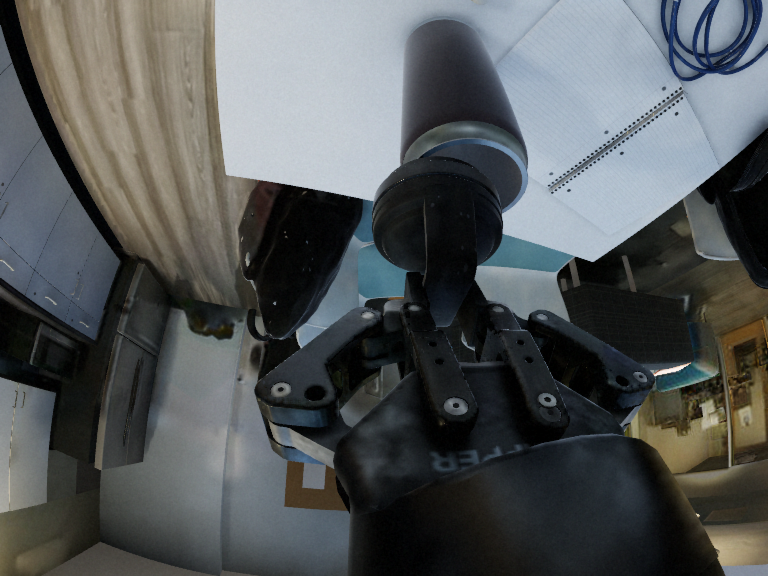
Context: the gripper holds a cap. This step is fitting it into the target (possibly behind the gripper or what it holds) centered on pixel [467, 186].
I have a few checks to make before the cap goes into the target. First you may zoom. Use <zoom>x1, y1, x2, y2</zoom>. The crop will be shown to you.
<zoom>260, 50, 570, 360</zoom>
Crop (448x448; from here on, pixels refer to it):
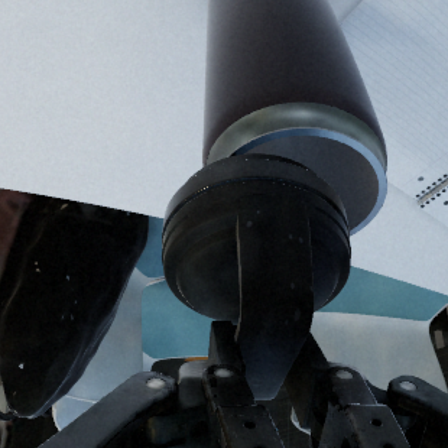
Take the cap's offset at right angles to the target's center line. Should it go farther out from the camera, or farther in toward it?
Farther in toward the camera, 2.9 mm.
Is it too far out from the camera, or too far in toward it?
Too far out from the camera, 2.9 mm.
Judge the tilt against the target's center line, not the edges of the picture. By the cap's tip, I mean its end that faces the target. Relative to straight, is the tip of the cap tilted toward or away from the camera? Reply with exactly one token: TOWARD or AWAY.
AWAY
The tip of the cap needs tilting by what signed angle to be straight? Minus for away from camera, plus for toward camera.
+4°
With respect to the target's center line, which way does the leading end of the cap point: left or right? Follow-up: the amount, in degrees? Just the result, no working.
1 degree left
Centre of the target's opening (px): [300, 196]
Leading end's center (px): [254, 216]
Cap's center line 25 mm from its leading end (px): [256, 260]
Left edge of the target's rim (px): [219, 202]
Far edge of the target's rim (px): [301, 245]
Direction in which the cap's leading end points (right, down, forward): [0.06, -0.87, 0.48]
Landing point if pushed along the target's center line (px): [254, 204]
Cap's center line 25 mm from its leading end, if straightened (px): [256, 263]
